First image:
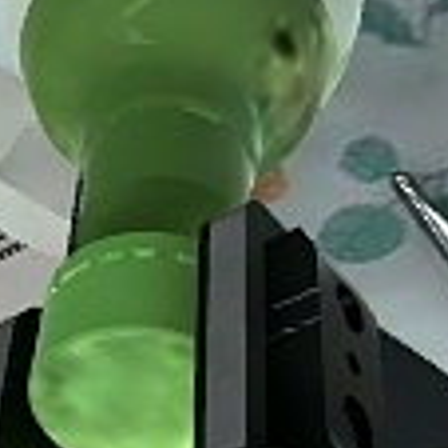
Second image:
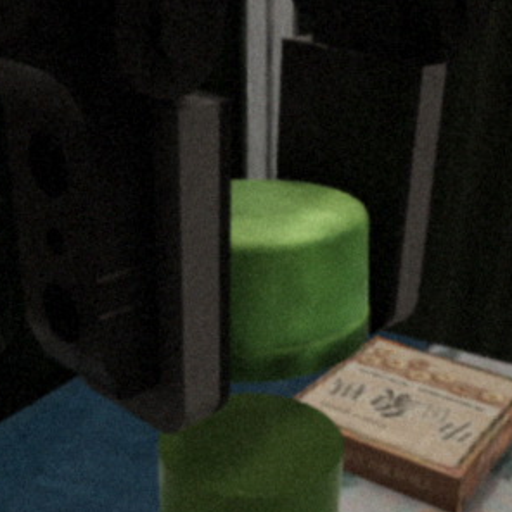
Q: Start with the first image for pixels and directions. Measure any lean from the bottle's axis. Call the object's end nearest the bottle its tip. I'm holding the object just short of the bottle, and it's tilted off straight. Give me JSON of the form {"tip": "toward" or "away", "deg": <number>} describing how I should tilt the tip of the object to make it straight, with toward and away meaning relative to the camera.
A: {"tip": "toward", "deg": 2.8}
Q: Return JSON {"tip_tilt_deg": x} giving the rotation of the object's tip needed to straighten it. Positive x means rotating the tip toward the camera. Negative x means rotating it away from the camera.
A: {"tip_tilt_deg": 2.8}
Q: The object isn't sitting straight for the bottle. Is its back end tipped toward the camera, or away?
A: Toward
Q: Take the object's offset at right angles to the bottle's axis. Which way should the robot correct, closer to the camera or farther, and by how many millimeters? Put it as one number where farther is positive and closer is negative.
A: +2 mm
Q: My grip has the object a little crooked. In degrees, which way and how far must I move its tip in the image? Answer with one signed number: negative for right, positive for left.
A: 2.2°
